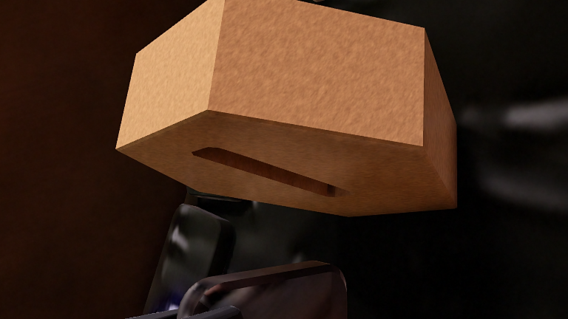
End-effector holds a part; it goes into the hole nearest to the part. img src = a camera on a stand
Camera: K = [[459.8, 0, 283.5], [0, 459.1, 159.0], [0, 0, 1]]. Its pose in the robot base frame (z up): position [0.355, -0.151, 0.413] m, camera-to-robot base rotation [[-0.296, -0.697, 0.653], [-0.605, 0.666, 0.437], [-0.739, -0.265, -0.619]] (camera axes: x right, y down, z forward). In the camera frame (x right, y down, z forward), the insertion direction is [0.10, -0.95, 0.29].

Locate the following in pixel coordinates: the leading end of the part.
(271, 269)
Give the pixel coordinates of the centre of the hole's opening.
(281, 175)
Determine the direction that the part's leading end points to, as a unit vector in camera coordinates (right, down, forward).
[0.01, -1.00, 0.02]
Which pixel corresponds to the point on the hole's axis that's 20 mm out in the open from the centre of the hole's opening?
(274, 236)
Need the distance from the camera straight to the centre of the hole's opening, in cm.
15.2 cm
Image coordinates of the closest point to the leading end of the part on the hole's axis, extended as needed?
(271, 269)
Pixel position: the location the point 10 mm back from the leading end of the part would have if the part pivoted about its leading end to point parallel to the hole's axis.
(268, 303)
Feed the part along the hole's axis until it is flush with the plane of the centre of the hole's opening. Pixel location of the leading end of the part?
(281, 176)
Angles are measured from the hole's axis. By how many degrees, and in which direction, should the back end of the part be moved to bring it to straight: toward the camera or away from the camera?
15°, toward the camera
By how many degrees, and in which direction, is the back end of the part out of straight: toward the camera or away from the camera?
15°, away from the camera
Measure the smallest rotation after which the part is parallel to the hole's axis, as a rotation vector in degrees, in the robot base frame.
[8, 12, 8]
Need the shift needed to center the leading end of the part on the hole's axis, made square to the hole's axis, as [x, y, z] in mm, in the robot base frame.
[-0.1, -0.2, 0.4]
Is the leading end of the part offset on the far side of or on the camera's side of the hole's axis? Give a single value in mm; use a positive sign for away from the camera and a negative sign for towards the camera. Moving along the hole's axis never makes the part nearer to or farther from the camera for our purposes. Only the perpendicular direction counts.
0
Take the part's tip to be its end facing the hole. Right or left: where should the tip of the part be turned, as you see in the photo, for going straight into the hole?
right
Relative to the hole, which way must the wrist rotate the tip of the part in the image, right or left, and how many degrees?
Right, 5 degrees
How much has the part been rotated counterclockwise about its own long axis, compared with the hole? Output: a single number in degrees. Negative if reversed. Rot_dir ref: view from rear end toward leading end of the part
0
